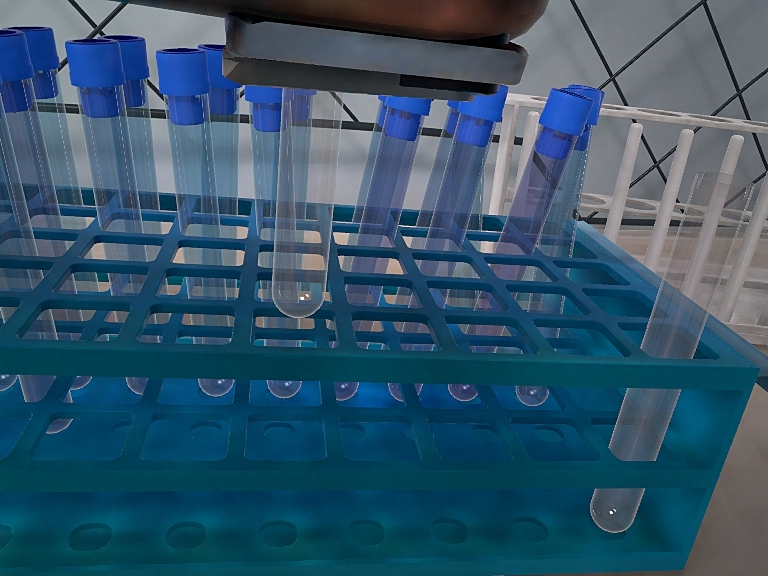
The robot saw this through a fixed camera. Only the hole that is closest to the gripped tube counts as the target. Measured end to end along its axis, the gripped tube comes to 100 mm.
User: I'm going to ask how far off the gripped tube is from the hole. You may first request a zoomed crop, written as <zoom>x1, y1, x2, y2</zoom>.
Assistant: <zoom>200, 110, 470, 380</zoom>
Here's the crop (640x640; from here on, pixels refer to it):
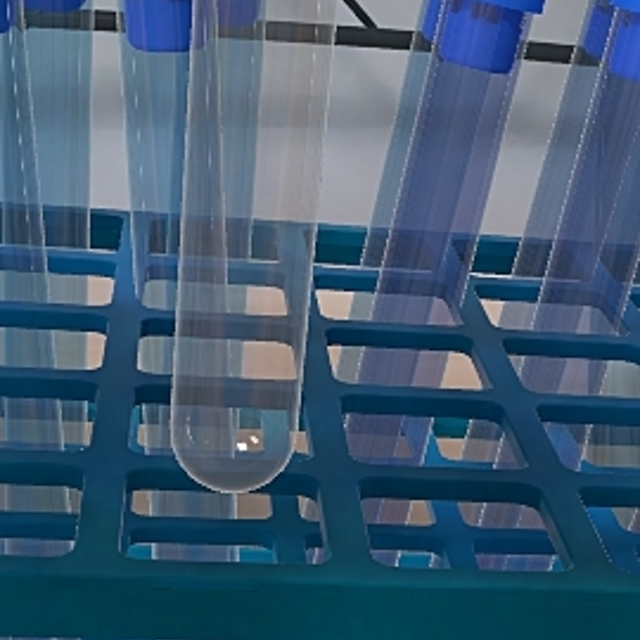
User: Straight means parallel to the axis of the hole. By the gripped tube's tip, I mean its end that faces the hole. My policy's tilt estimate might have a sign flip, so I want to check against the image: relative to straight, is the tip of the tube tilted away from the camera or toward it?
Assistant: The tip is tilted away from the camera.
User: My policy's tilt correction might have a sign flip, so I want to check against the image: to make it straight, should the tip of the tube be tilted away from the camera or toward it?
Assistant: The tip should be tilted toward the camera.
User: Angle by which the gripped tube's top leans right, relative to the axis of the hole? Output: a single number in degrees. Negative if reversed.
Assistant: 1
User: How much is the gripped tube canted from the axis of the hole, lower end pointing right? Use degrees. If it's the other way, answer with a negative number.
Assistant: -1
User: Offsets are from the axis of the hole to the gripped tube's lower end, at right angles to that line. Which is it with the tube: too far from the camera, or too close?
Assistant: Too far from the camera, 3 mm.
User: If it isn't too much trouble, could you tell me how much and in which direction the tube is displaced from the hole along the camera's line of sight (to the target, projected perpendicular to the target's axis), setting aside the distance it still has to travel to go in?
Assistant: 3 mm away from the camera
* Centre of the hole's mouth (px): (224, 513)
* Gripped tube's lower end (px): (229, 485)
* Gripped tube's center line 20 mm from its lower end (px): (244, 289)
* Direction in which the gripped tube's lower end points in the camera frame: [-0.12, 0.89, 0.44]
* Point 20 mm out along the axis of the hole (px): (237, 312)
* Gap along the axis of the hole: 2 mm
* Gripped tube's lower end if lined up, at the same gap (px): (225, 498)
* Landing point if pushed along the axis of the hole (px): (228, 500)
